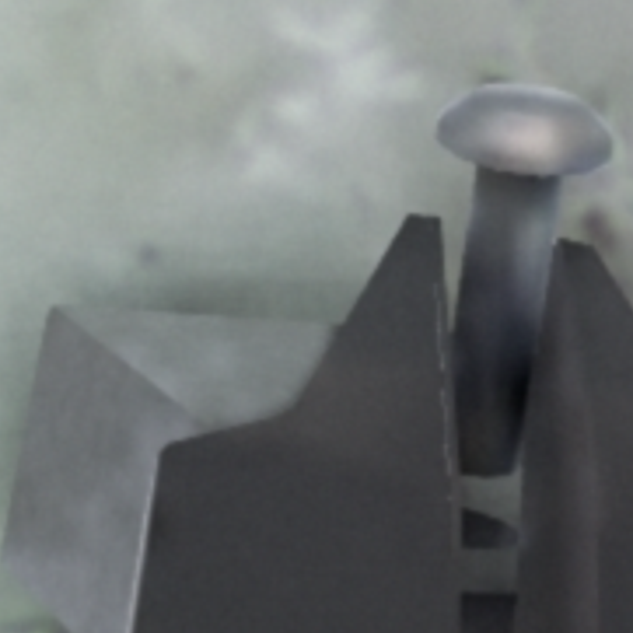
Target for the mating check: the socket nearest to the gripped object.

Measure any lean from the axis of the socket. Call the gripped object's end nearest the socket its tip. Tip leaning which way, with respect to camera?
Away from the camera.
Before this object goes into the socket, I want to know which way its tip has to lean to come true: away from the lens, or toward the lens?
Toward the lens
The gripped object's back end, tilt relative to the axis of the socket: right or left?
Left
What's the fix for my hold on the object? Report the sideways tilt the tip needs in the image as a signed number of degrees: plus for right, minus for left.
-4°
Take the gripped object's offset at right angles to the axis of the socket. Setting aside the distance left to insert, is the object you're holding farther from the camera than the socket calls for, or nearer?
Farther
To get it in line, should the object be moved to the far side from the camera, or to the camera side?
To the camera side, 5.2 mm.
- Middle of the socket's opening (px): (454, 525)
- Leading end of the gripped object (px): (477, 460)
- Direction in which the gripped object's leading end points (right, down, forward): [-0.13, 0.93, 0.35]
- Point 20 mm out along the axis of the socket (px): (539, 149)
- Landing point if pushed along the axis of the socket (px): (468, 499)
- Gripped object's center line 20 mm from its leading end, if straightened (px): (560, 93)
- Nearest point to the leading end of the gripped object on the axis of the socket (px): (463, 485)
